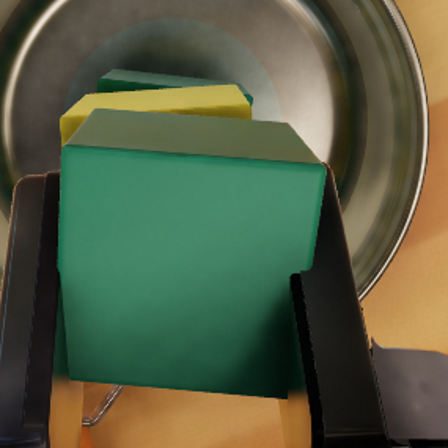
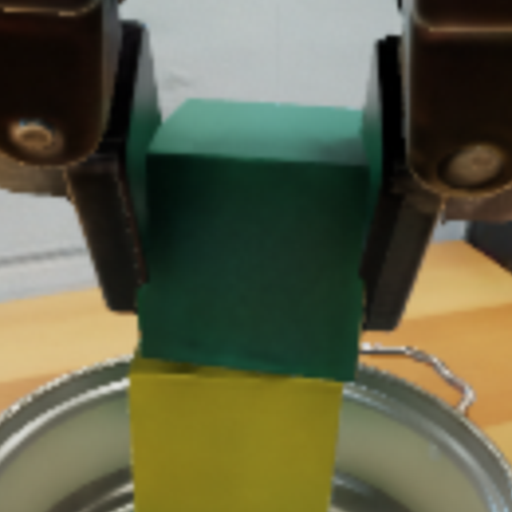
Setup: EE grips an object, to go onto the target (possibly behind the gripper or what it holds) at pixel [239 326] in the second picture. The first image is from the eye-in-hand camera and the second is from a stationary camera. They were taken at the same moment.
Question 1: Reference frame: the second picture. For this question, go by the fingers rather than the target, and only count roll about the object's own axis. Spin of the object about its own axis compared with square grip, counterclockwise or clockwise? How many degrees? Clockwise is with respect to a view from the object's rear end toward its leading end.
7° clockwise
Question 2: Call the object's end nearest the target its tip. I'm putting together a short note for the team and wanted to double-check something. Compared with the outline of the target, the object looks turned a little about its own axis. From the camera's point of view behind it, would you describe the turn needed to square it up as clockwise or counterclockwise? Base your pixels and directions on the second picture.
Counterclockwise
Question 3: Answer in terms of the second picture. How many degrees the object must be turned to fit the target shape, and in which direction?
8° counterclockwise
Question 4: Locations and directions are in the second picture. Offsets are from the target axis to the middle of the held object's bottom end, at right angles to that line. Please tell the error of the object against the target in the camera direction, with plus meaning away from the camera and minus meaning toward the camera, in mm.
-0.7 mm
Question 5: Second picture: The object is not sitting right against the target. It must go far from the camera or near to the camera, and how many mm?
Far from the camera, by 0.7 mm.
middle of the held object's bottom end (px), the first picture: (182, 209)
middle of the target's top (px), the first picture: (160, 204)
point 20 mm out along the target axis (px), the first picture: (156, 244)
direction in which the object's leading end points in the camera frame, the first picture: [0.05, -0.31, 0.95]
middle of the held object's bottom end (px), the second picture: (262, 322)
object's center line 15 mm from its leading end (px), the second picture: (265, 225)
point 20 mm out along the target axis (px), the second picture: (242, 197)
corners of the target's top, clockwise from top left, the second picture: (153, 281), (334, 288), (345, 383), (125, 372)
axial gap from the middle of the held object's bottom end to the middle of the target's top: 1.2 mm
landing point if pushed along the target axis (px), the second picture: (262, 329)
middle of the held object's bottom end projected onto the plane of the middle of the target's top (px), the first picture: (182, 207)
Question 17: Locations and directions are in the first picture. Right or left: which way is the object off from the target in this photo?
It's off to the right.
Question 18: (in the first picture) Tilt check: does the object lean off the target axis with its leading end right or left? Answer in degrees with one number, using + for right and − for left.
0
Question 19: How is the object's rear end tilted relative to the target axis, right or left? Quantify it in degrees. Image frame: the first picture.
0°
